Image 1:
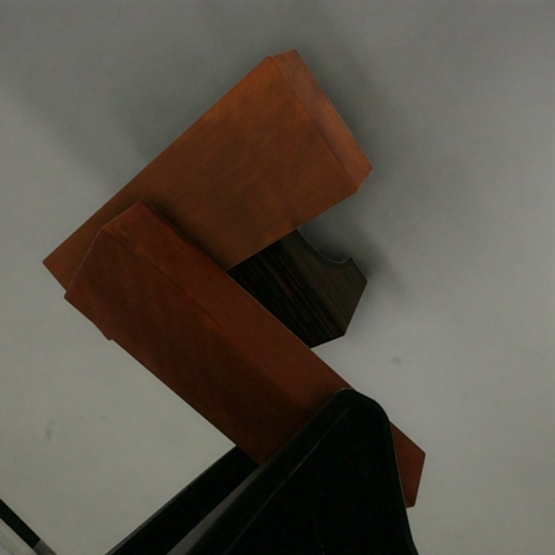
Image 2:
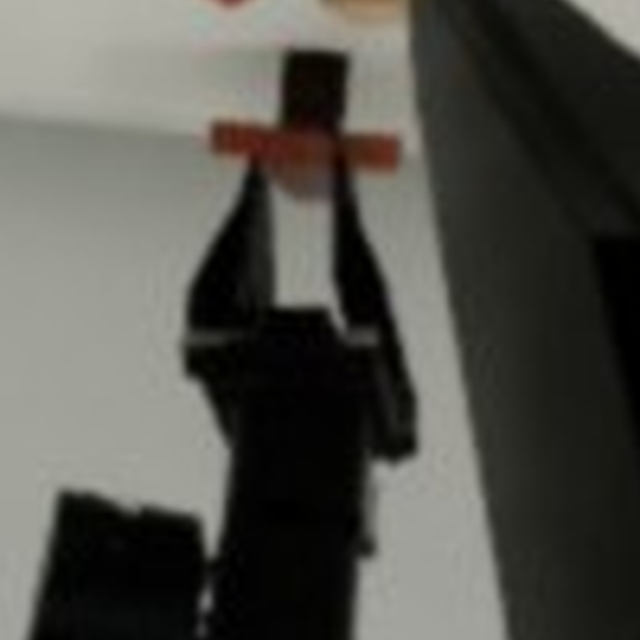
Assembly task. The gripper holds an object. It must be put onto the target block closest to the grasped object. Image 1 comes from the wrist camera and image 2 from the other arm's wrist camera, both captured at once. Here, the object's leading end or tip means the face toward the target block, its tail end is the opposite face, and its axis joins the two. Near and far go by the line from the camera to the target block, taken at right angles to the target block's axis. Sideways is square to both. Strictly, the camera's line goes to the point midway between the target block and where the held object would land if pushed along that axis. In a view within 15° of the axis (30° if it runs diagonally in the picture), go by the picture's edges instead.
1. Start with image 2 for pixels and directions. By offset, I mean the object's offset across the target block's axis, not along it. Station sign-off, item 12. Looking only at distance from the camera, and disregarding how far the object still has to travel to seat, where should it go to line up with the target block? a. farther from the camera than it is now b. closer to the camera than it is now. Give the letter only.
a
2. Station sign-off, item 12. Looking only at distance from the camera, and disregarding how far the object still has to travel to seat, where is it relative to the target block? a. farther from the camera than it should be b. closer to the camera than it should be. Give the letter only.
b
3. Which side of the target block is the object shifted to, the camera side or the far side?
The camera side, 5 mm.
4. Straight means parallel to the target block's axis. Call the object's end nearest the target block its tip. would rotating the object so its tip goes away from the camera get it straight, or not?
no
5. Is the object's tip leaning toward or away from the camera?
It's leaning away from the camera.
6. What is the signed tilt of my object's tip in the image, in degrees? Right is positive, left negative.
-5°
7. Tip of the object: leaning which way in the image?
Left
